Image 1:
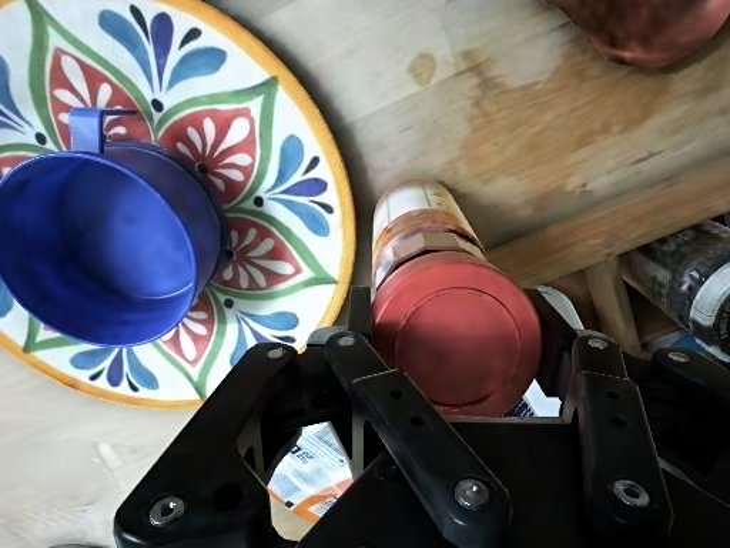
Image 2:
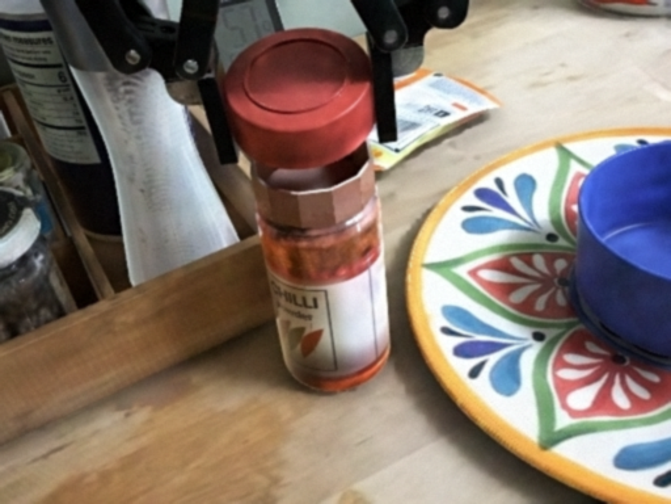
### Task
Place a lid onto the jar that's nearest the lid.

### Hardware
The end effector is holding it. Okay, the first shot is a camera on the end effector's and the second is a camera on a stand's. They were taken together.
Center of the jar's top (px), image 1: [437, 304]
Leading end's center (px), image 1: [445, 330]
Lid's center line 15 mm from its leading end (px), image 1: [454, 344]
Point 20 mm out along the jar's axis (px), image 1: [445, 330]
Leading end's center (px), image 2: [303, 114]
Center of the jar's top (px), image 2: [310, 156]
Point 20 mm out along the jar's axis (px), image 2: [304, 112]
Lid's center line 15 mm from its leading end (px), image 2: [298, 85]
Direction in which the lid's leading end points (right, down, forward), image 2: [0.10, 0.58, 0.81]
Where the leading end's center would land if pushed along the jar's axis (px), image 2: [310, 155]
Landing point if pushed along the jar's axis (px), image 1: [438, 305]

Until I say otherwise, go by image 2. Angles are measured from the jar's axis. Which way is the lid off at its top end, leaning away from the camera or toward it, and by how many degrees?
Toward the camera, 14°

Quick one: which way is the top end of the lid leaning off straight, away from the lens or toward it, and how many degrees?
Toward the lens, 14°

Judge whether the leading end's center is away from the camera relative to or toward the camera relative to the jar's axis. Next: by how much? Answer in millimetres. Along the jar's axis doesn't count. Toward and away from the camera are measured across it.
1 mm away

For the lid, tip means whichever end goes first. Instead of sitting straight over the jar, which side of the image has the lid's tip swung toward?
Right

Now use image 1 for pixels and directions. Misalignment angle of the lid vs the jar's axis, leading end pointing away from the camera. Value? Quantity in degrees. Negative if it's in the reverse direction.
13

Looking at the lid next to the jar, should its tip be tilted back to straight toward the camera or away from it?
Its tip should be tilted back toward the camera.
